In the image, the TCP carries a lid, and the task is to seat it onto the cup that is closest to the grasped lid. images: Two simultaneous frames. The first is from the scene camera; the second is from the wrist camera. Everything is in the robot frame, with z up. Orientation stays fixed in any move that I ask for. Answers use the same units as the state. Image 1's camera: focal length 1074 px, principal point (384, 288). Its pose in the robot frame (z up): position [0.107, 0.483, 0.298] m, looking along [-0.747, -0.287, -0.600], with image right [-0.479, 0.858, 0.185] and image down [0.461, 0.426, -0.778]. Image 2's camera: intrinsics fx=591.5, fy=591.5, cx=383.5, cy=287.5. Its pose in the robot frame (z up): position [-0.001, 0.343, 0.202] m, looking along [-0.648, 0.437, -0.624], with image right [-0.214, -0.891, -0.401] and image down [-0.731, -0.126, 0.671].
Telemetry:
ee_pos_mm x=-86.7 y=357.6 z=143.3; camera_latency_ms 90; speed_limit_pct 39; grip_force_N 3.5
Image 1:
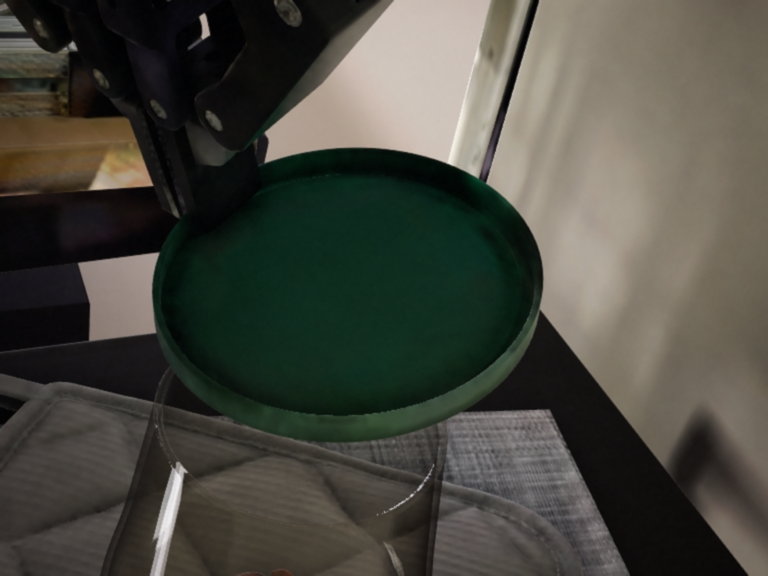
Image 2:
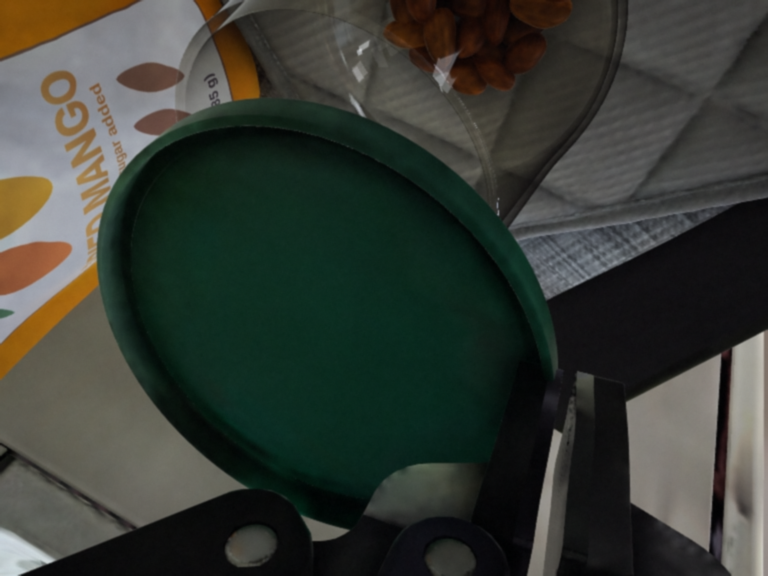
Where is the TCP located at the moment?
x=-86.7 y=357.6 z=143.3

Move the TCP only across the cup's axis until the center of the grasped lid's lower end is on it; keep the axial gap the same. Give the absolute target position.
x=-66.8 y=361.7 z=143.3

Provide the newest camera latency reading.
90 ms
